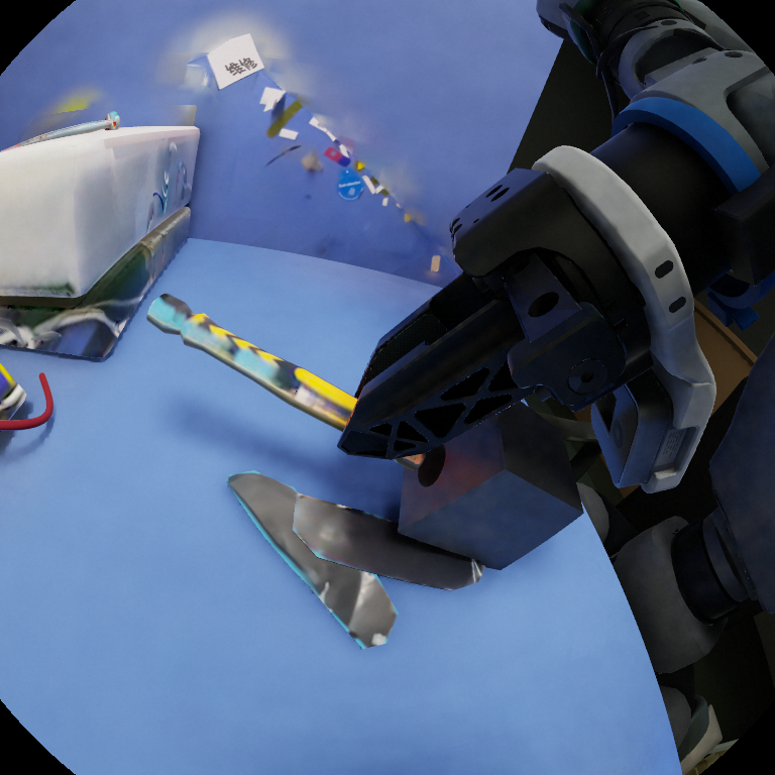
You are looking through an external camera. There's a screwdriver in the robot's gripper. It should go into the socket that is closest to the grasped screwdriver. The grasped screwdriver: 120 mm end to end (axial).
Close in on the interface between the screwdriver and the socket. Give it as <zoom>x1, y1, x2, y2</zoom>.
<zoom>230, 290, 510, 570</zoom>
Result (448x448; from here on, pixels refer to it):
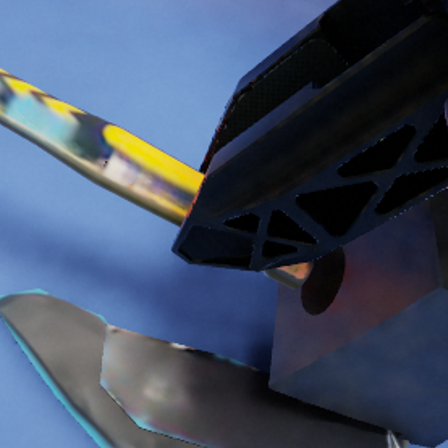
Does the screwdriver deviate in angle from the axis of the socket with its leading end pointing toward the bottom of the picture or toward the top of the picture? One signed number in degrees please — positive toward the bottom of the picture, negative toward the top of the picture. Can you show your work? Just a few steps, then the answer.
Leading end at (302, 258)
50 mm back along its center line: (123, 163)
If it were straight, that would be at (125, 161)
The difference has a component of 2.8 px toward the bottom of the picture
At about 4.41 px/mm, that's 2.8 / 4.41 = 0.6 mm
Its tail end leans asin(0.6 / 50) = 1° that way, so its leading end points toward the top of the picture
Answer: -1
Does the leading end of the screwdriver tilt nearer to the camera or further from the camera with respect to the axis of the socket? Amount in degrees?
Nearer, 2°
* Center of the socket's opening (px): (322, 277)
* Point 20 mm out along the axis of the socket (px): (259, 245)
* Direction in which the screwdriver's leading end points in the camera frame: [0.84, 0.48, 0.26]
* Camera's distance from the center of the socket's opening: 14.4 cm
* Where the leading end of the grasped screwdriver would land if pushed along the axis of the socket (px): (329, 271)
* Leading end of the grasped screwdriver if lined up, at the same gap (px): (295, 264)
